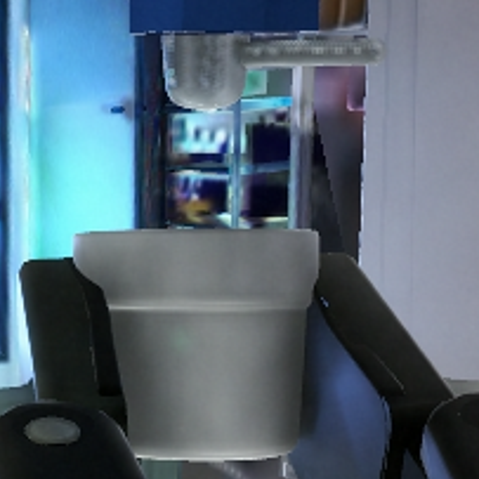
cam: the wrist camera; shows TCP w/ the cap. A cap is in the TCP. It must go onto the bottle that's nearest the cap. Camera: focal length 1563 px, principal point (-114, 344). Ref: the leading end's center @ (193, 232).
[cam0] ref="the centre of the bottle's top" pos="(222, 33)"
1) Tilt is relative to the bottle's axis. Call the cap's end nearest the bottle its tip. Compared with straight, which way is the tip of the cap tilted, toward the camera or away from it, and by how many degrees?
Away from the camera, 8°
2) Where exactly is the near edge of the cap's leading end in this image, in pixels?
(192, 227)
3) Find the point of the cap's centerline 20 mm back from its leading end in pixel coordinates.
(193, 422)
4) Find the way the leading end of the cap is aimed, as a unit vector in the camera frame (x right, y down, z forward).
[0.00, -1.00, -0.03]
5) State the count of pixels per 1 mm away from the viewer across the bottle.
0.2
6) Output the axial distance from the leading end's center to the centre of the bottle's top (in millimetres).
20.5 mm
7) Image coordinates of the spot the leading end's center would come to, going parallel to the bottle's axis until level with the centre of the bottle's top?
(197, 33)
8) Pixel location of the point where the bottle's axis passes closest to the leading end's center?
(218, 230)
